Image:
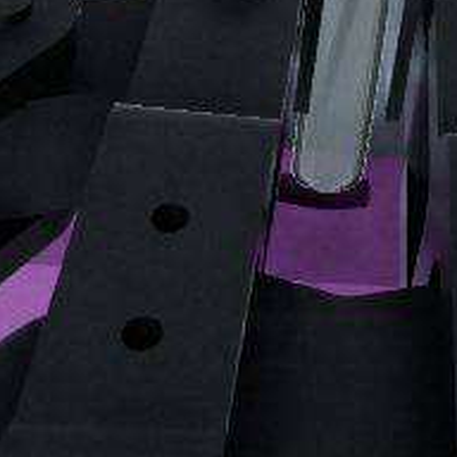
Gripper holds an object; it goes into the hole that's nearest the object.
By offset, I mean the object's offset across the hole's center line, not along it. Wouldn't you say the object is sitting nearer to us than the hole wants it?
Yes

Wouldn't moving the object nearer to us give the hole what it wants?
No
